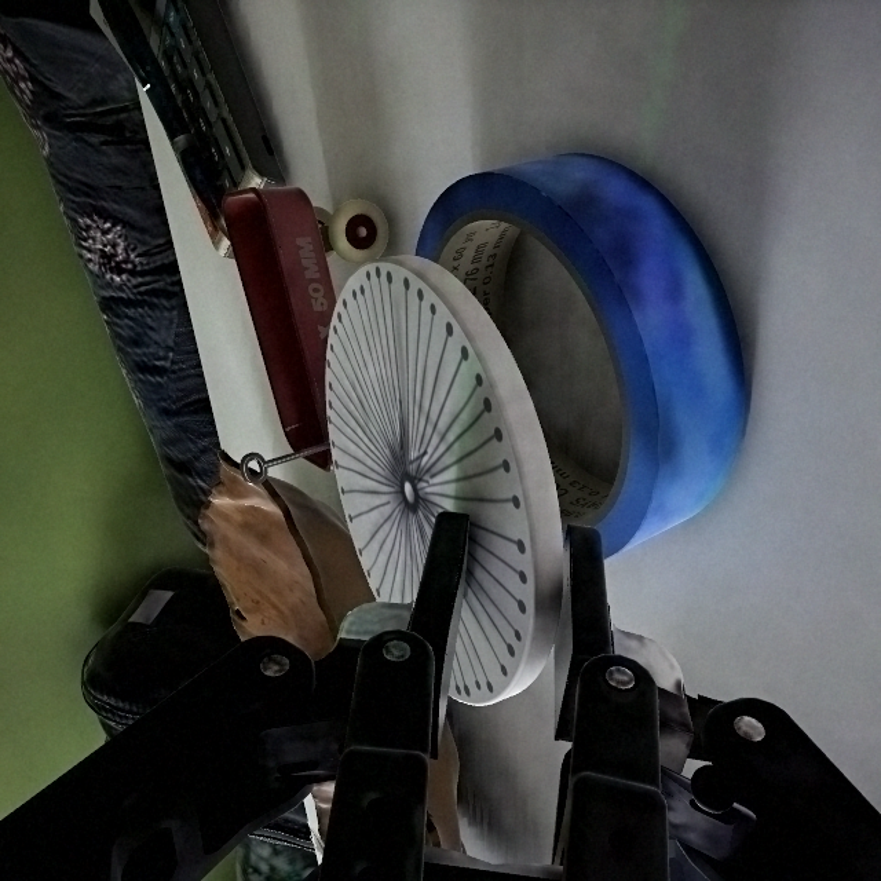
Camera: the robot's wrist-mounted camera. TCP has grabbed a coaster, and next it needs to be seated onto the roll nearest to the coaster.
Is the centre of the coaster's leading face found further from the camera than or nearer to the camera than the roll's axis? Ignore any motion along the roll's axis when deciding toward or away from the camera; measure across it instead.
Further

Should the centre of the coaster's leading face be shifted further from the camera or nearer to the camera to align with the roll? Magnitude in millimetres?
Nearer, 6.9 mm

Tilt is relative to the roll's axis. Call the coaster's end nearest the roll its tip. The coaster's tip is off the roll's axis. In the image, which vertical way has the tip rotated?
Down
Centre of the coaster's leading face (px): (436, 477)
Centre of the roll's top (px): (512, 377)
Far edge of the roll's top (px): (435, 414)
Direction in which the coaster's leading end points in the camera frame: [0.88, -0.21, 0.43]
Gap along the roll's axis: 25.0 mm
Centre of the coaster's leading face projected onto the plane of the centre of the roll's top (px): (522, 442)
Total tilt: 7.0°
